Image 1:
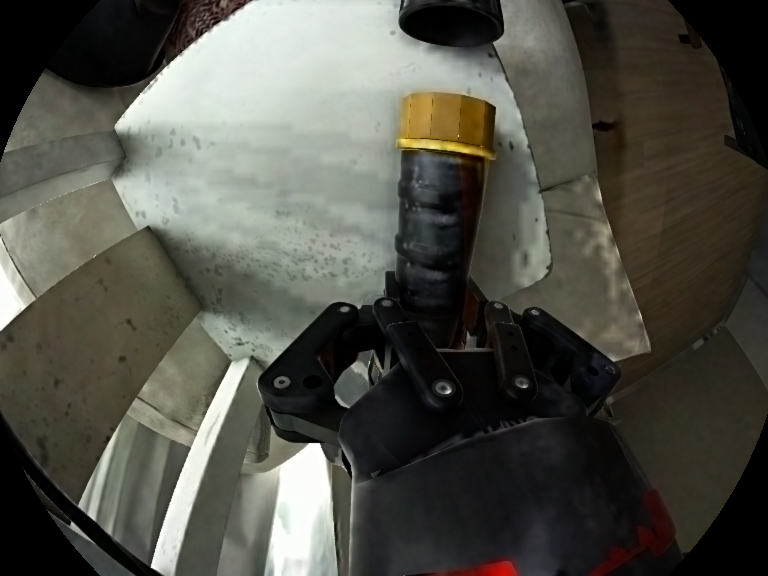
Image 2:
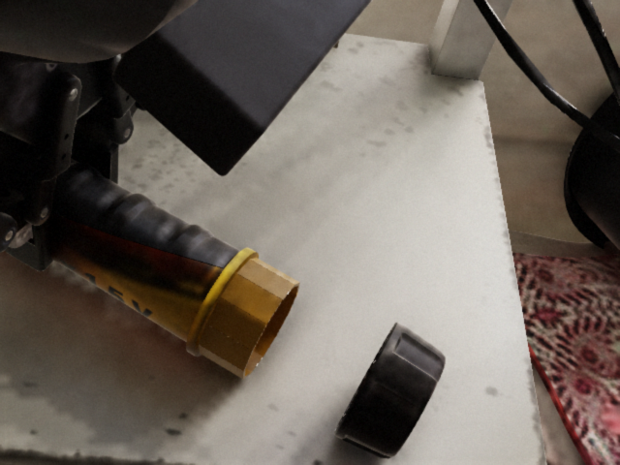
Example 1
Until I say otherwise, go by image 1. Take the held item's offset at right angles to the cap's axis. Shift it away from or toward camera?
Toward

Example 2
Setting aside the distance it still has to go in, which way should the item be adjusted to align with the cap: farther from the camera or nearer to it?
Nearer
